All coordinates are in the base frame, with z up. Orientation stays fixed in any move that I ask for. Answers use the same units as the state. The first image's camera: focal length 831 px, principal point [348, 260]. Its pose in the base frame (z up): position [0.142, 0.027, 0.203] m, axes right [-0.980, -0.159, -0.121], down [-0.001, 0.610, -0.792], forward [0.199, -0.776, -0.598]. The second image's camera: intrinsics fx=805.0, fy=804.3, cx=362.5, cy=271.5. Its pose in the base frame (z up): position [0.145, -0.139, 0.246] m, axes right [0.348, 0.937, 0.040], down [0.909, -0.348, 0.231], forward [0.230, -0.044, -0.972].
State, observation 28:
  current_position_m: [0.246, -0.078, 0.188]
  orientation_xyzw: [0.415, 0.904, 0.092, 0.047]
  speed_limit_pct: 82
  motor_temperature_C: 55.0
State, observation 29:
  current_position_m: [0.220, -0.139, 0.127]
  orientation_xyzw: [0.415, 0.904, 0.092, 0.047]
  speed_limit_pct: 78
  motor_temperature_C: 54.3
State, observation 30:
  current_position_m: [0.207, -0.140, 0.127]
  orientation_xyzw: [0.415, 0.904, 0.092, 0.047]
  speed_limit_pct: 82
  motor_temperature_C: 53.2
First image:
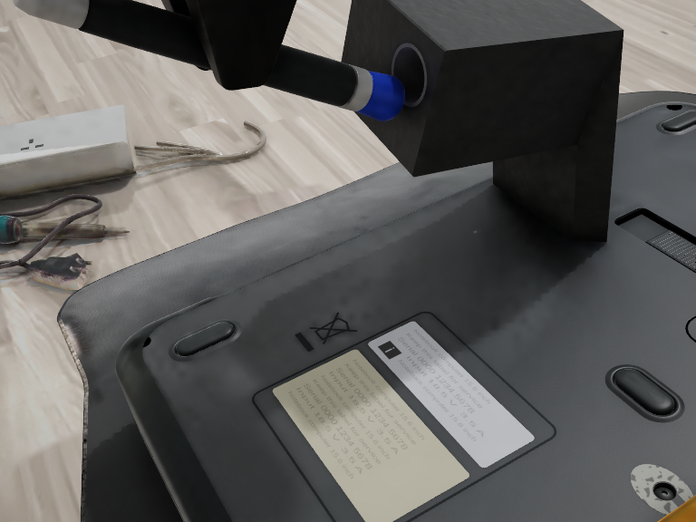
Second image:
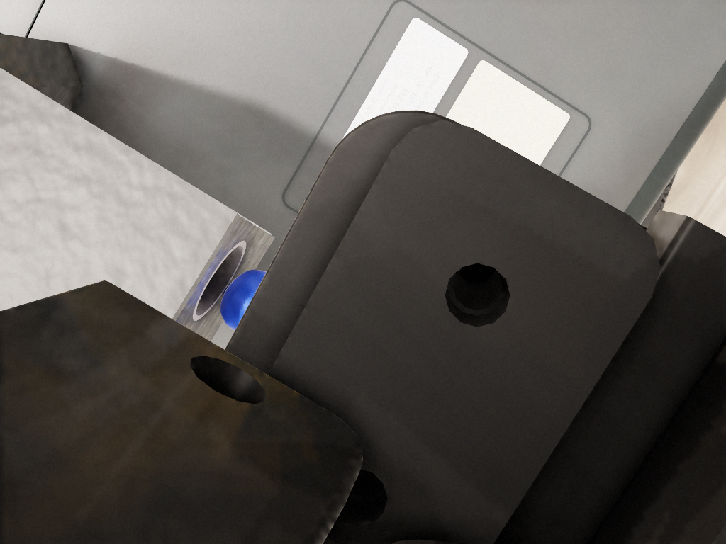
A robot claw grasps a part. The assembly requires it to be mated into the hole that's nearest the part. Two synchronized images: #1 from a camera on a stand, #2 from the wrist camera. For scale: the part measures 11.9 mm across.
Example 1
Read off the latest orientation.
[0.415, 0.904, 0.092, 0.047]
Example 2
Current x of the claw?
0.207
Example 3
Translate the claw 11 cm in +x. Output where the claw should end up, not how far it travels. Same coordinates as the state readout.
[0.317, -0.140, 0.127]
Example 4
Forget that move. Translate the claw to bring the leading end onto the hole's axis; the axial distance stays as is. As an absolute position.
[0.205, -0.139, 0.134]
